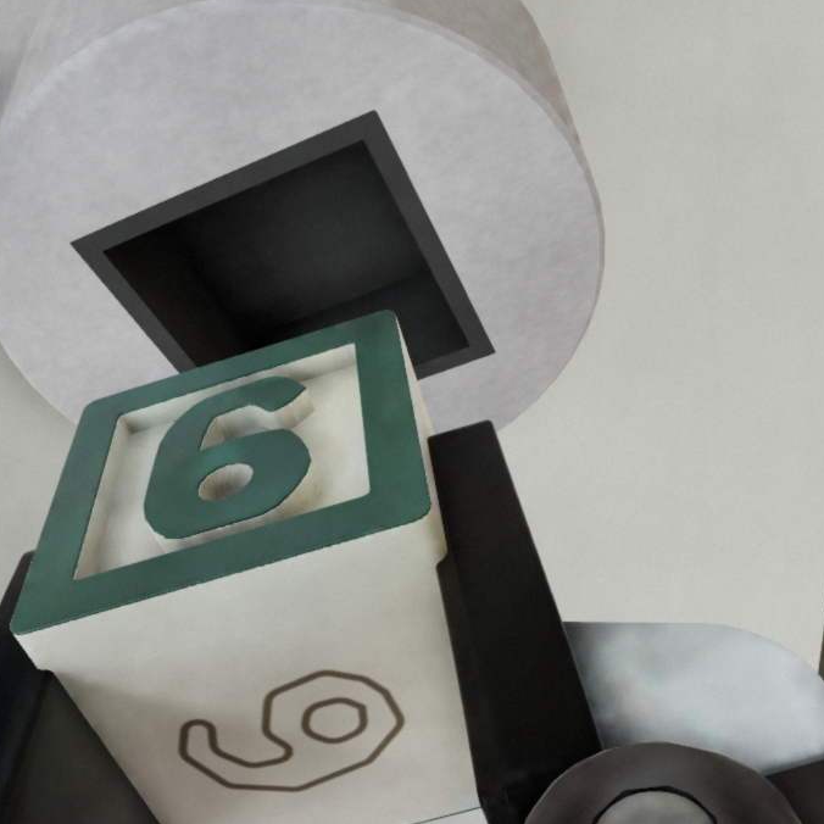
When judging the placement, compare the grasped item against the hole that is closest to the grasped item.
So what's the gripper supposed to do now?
Swing the grasped item's back end 15° to the far side, pivoting on its leading end. Twist it 8° counterclockwise, as seen from its back end. Shift the grasped item 4.5 mm to the far side. Then push it straight in.

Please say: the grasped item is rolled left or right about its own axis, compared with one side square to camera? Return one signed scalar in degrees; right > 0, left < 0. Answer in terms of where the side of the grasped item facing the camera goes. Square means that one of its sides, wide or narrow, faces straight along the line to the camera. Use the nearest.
-19
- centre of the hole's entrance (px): (296, 301)
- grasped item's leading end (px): (291, 483)
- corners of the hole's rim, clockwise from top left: (100, 251), (363, 139), (470, 346), (245, 426)
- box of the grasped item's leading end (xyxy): [82, 306, 474, 628]
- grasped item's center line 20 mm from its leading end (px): (292, 627)
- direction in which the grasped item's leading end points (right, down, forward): [-0.08, -0.55, 0.83]
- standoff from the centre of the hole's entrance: 32.3 mm
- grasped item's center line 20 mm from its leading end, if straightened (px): (291, 666)
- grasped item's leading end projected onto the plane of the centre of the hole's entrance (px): (291, 272)
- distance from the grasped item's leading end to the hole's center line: 4.5 mm
